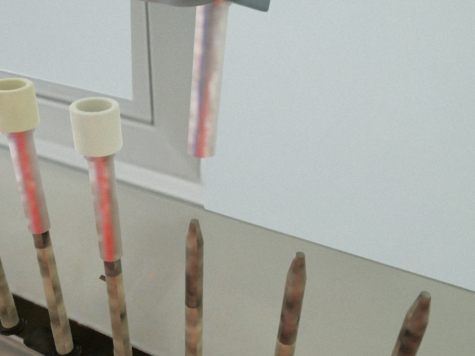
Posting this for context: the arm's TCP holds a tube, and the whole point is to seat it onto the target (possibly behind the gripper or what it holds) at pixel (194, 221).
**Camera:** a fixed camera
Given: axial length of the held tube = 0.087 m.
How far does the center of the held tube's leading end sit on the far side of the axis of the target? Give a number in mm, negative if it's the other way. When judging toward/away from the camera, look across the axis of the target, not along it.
4
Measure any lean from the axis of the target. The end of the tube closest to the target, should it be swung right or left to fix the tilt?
It should be swung right.
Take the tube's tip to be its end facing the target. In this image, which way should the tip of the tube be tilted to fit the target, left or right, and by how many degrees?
Right, 3.4 degrees
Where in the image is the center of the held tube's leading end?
[201, 152]
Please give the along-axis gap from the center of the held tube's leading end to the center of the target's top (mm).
34 mm
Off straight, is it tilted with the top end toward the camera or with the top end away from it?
Top away
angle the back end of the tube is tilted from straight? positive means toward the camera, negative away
-5.0°
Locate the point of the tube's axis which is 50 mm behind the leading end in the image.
[210, 32]
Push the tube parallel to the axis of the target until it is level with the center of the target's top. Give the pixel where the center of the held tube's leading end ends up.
[200, 216]
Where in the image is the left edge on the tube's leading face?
[187, 151]
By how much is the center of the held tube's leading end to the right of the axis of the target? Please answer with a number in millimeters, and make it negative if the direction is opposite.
3
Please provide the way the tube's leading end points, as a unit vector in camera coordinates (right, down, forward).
[-0.11, 0.90, 0.43]
